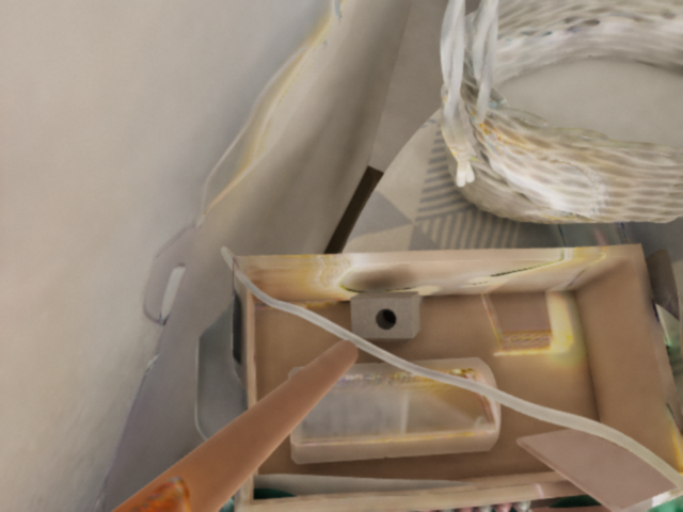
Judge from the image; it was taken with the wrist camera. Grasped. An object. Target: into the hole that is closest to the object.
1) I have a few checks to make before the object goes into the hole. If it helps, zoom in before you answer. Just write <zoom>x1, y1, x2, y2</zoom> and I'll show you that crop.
<zoom>290, 270, 430, 410</zoom>
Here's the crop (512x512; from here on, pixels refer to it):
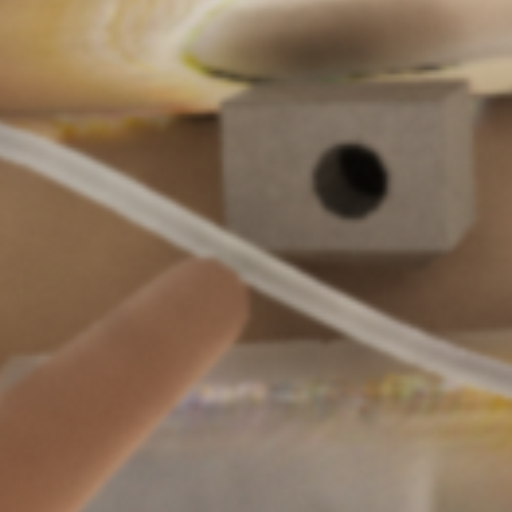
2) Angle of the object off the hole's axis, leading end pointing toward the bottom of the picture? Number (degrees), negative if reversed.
4
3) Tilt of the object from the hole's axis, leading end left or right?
Left
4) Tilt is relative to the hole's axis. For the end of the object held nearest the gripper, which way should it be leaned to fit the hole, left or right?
left
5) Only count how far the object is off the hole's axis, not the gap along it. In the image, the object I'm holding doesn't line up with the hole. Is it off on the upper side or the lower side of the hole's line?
upper
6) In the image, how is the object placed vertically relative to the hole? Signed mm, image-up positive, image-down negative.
+3.1 mm
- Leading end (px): (201, 304)
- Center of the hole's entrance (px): (349, 181)
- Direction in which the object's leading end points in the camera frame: [0.18, 0.00, 0.98]
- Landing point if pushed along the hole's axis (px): (381, 160)
